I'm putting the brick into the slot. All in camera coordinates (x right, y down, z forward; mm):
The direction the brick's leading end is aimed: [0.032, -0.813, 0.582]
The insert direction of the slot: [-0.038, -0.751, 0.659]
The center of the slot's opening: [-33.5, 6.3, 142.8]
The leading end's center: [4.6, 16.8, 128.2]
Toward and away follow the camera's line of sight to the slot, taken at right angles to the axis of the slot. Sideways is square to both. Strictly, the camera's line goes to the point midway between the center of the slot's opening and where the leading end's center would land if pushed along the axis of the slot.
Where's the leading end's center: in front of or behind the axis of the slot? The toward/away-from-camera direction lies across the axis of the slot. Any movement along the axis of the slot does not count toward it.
In front
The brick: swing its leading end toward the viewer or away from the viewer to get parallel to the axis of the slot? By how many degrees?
6° away
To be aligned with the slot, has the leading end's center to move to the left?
Yes
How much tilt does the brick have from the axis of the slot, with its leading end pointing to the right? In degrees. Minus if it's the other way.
3
